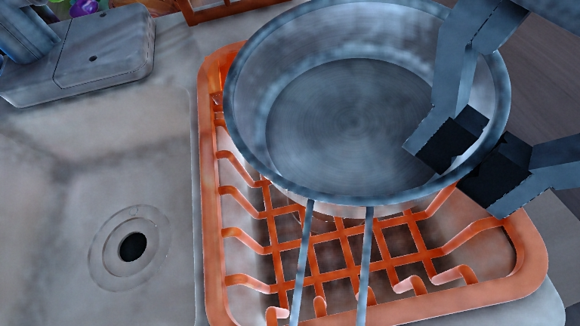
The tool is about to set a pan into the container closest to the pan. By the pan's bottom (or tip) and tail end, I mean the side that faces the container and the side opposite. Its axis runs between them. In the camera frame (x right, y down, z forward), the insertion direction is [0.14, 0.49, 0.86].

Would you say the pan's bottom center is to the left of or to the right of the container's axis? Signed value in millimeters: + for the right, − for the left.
11.4

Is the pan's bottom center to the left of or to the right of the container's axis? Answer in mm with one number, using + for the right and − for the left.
11.4

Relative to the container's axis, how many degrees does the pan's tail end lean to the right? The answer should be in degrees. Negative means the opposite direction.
-1

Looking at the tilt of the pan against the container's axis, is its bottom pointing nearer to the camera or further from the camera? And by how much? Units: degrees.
1° further

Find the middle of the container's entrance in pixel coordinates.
(327, 134)

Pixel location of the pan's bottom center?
(353, 123)

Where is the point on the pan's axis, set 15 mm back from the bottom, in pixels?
(354, 101)

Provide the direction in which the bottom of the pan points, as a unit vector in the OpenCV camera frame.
[0.15, 0.48, 0.87]

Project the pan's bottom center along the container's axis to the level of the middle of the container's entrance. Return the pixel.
(352, 133)

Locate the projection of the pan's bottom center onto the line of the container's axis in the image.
(326, 124)

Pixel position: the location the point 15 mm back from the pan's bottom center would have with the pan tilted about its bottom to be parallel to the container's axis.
(354, 100)
